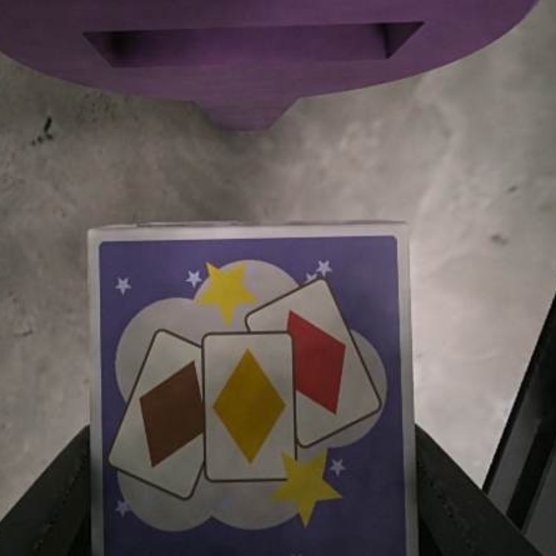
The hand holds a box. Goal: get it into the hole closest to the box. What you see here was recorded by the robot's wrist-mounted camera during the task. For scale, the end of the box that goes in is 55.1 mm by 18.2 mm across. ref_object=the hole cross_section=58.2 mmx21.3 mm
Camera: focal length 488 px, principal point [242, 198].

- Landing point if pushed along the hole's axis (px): [241, 47]
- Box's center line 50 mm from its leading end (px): [252, 490]
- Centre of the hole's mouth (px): [252, 47]
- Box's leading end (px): [247, 221]
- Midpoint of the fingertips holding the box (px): [252, 434]
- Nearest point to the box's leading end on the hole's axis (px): [257, 221]
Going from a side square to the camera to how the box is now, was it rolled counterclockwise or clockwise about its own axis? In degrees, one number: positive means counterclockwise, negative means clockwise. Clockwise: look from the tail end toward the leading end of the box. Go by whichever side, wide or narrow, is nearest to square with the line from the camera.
-1
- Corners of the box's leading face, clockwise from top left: [85, 226], [113, 223], [379, 217], [409, 219]
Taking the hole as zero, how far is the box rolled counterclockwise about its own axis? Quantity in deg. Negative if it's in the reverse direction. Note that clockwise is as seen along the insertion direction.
0
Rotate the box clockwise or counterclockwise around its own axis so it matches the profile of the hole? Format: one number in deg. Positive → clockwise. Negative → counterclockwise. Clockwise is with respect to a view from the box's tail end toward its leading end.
0
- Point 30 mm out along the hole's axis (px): [257, 205]
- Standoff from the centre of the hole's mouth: 33.0 mm
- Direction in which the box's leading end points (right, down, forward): [-0.02, -1.00, 0.02]
